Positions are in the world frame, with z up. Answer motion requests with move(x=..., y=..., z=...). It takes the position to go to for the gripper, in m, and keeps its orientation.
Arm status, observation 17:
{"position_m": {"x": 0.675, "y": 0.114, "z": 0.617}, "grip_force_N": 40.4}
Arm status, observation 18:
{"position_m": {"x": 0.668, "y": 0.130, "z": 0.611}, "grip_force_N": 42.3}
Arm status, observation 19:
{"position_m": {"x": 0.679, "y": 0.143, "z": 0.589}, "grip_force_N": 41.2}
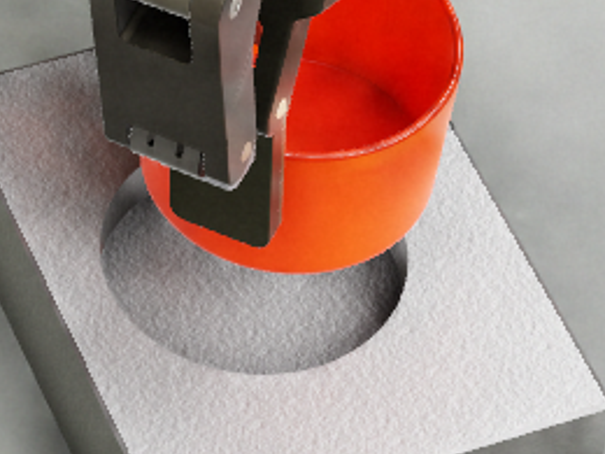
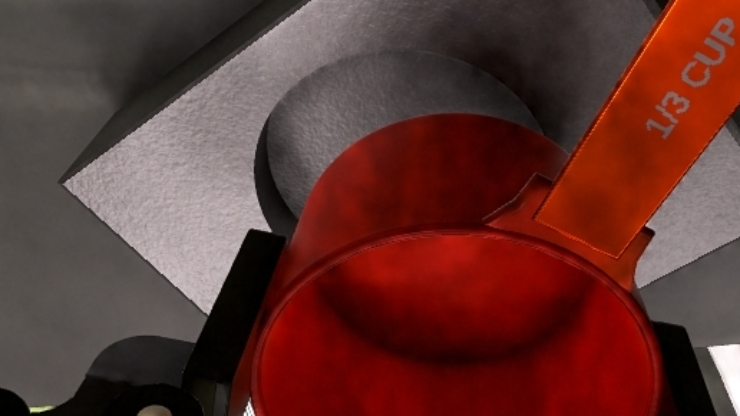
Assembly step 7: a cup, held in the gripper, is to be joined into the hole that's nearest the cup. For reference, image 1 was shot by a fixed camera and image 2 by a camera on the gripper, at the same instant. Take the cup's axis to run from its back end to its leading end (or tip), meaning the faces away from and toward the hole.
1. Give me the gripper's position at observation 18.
{"x": 0.668, "y": 0.130, "z": 0.611}
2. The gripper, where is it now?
{"x": 0.679, "y": 0.143, "z": 0.589}
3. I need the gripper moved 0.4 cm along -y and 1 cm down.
move(x=0.679, y=0.139, z=0.579)
